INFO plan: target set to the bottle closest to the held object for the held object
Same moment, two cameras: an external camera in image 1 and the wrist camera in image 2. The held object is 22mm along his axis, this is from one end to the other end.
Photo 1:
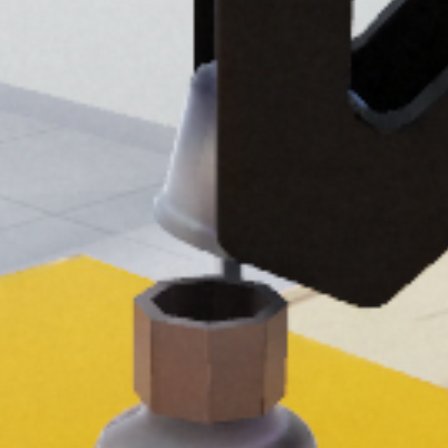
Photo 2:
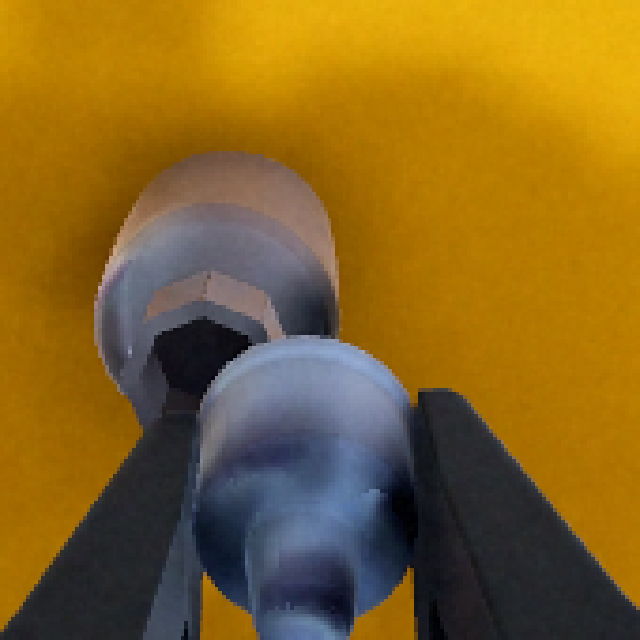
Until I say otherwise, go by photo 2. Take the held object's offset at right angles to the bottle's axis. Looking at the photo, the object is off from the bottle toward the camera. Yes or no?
No
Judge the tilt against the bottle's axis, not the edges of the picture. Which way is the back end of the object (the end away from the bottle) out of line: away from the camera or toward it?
Away from the camera
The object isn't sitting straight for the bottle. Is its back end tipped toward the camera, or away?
Away
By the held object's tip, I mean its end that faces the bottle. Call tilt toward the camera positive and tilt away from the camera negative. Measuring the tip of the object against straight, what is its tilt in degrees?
+12°
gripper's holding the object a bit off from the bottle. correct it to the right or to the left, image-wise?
to the left
